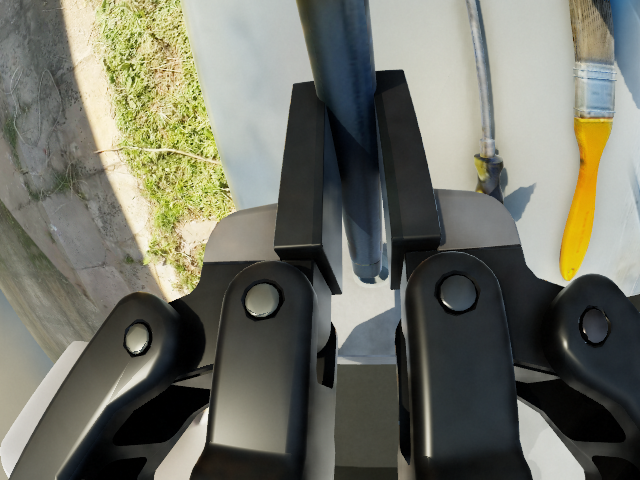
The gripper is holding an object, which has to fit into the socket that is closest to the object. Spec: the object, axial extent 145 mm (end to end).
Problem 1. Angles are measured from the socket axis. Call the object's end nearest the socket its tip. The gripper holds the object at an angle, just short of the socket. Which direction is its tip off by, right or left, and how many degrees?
Left, 4 degrees
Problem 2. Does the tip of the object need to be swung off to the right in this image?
Yes.
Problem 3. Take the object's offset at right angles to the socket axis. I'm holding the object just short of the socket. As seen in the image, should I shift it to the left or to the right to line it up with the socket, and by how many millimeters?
To the right, 1.8 mm
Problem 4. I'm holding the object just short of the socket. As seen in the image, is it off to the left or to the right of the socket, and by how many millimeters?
To the left, 1.8 mm
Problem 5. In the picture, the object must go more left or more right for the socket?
More right
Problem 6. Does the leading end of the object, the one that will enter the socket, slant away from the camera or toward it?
toward
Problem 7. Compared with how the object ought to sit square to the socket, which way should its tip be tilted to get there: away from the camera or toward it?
Away from the camera
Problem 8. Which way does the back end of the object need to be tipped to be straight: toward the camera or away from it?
The back end needs to be tipped toward the camera.
